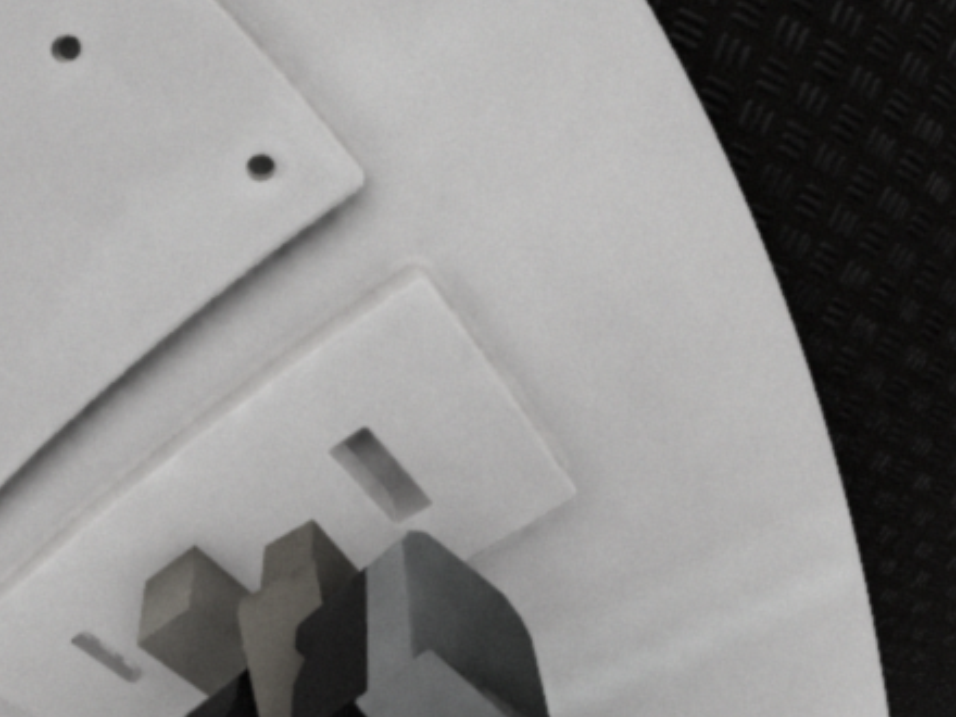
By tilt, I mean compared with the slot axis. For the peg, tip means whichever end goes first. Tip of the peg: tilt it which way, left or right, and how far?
4.0° to the left

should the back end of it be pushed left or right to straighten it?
right

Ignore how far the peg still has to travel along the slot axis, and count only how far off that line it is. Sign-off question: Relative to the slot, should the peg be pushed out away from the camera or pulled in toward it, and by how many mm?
Out away from the camera, 12.5 mm

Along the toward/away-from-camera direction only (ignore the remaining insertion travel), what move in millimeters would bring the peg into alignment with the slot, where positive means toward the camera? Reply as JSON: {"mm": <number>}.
{"mm": -12.5}

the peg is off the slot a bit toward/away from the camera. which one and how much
toward, 12.5 mm

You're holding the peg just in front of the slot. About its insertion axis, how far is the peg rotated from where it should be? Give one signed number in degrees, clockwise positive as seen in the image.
+2.6°

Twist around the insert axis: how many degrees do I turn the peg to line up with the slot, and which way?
2.6°, counterclockwise

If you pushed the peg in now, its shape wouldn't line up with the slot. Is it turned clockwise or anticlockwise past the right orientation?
It's turned clockwise past it.

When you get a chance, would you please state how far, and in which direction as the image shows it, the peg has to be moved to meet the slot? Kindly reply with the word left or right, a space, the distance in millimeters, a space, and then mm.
right 8.6 mm

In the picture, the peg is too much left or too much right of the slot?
Too much left

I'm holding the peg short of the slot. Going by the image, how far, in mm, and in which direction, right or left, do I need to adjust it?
8.6 mm, right
